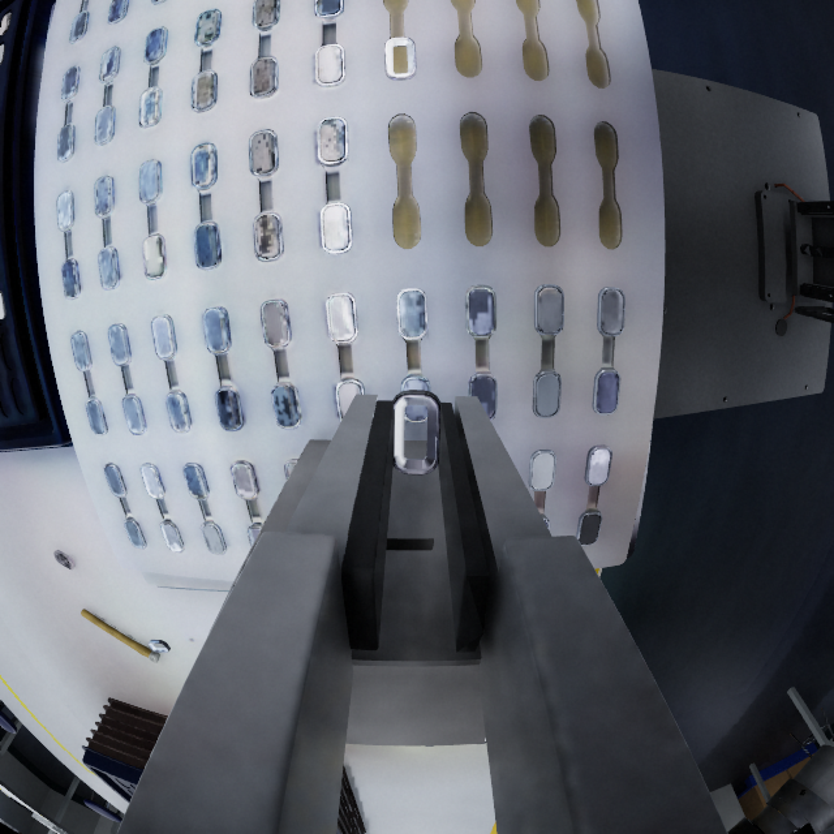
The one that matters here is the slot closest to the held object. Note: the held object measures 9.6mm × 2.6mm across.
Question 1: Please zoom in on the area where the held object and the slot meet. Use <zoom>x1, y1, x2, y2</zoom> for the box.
<zoom>310, 350, 540, 580</zoom>
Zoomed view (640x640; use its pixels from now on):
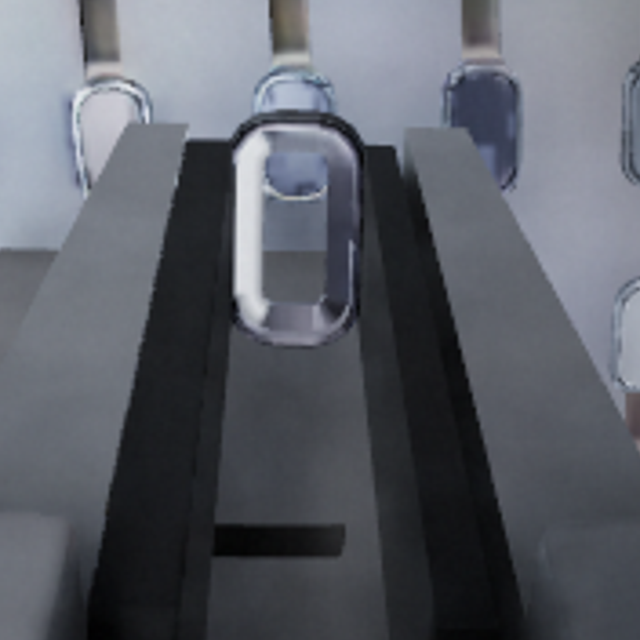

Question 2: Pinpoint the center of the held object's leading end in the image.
(292, 346)

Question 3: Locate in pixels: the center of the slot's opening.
(270, 541)

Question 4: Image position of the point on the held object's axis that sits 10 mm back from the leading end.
(295, 200)

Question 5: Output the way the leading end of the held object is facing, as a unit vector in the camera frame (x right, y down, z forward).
[-0.02, 0.98, 0.19]

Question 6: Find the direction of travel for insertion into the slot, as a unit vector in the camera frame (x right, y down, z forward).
[0.00, 0.94, 0.34]

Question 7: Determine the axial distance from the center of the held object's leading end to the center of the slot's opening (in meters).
0.016

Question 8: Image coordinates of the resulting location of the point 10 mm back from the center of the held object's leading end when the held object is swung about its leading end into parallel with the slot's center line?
(292, 207)

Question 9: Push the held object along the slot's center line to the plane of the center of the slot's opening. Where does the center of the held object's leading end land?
(292, 541)

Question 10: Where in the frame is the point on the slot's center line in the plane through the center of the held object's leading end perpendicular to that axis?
(268, 346)

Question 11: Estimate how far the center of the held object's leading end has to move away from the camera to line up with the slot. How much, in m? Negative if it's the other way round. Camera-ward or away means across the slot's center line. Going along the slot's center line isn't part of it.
0.000

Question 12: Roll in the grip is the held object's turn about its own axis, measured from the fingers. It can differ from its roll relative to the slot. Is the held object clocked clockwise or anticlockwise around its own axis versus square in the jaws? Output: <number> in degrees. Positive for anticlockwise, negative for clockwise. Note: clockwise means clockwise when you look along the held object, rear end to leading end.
-1

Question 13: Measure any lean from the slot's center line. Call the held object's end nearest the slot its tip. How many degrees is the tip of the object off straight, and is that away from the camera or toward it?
9°, toward the camera
